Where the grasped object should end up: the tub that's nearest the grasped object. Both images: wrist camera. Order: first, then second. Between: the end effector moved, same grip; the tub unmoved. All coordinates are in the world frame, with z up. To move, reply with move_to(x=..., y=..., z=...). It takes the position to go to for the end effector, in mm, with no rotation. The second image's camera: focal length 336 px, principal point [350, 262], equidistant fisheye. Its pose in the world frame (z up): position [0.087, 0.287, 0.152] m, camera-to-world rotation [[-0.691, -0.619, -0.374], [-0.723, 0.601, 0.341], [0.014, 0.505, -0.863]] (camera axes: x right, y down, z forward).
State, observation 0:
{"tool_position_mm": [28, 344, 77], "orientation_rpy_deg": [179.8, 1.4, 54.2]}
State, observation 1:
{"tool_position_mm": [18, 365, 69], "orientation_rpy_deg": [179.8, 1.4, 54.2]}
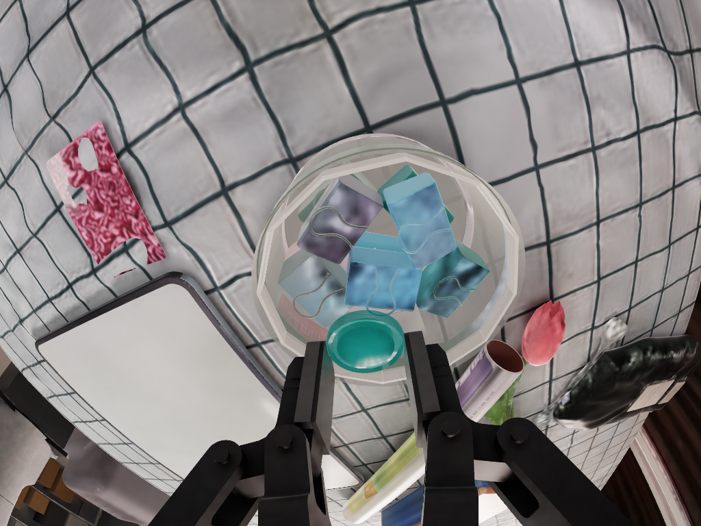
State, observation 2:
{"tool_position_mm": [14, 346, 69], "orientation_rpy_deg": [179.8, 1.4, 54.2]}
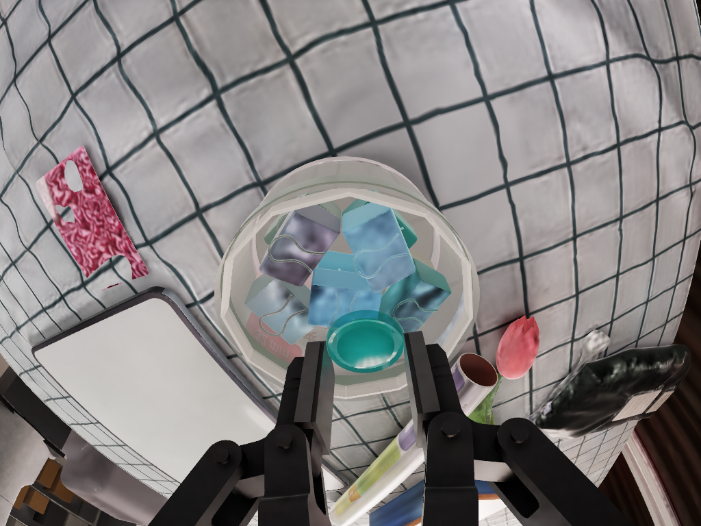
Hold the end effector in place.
move_to(x=14, y=346, z=69)
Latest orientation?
[179.8, 1.4, 54.2]
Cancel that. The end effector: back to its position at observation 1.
move_to(x=18, y=365, z=69)
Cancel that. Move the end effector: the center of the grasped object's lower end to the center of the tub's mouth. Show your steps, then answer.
Now at [14, 346, 69]
Move by [11, -1, 0]
x: 14 + 11 = 25
y: 346 - 1 = 345
z: 69 + 0 = 69
So: move_to(x=25, y=345, z=69)
